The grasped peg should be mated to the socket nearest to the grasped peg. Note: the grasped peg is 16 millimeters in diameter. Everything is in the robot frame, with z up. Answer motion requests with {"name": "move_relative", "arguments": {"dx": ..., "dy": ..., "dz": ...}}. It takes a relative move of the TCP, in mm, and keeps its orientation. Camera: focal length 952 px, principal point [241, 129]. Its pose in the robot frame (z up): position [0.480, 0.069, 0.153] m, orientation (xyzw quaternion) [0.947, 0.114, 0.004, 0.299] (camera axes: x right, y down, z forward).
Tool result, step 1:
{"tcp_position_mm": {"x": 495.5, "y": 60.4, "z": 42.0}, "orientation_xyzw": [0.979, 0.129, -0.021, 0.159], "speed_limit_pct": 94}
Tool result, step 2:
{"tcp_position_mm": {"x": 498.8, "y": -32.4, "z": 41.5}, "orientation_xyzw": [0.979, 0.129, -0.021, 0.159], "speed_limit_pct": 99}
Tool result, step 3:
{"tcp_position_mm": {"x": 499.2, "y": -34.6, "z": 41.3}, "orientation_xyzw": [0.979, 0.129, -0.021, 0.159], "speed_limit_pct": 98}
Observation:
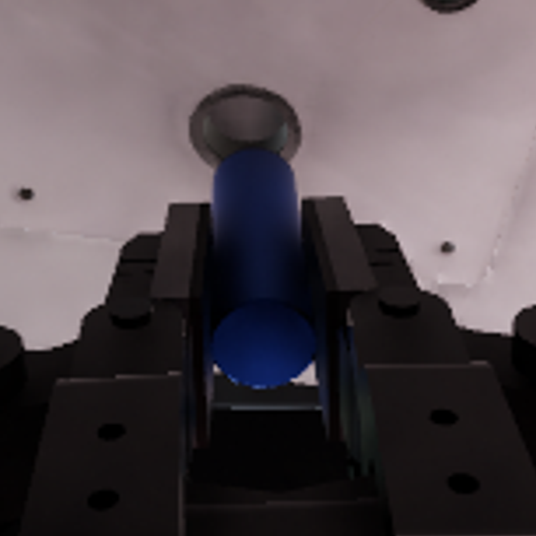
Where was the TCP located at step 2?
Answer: {"x": 498.8, "y": -32.4, "z": 41.5}
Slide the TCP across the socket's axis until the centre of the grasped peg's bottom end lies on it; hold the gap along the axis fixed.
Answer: {"name": "move_relative", "arguments": {"dx": -3.2, "dy": 3.9, "dz": 0.0}}
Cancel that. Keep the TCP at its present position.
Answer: {"name": "move_relative", "arguments": {"dx": 0.0, "dy": 0.0, "dz": 0.0}}
